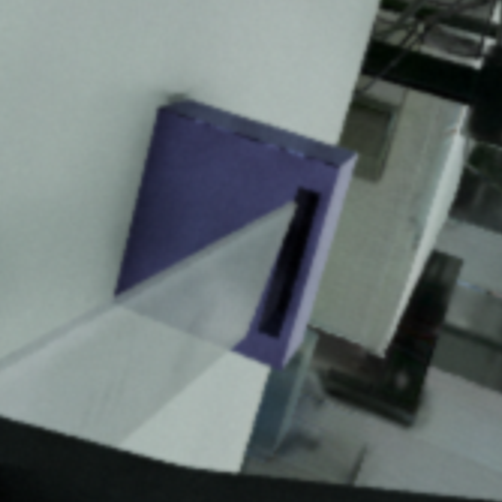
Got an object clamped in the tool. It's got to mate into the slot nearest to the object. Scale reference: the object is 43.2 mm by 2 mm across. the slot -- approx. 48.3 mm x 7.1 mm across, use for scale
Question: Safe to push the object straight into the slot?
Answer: No. Swing the object's rear end 4° right, pivoting on its leading end. Roll it 6° counterclockwise, as seen from its rear end. Move the object 2.7 mm toward the bottom of the picture. Then guide it straight in.
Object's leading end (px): (267, 270)
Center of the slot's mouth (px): (288, 264)
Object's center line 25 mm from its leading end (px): (234, 294)
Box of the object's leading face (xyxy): [239, 201, 297, 336]
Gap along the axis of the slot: 17.0 mm
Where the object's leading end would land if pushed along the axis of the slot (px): (283, 255)
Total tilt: 4°
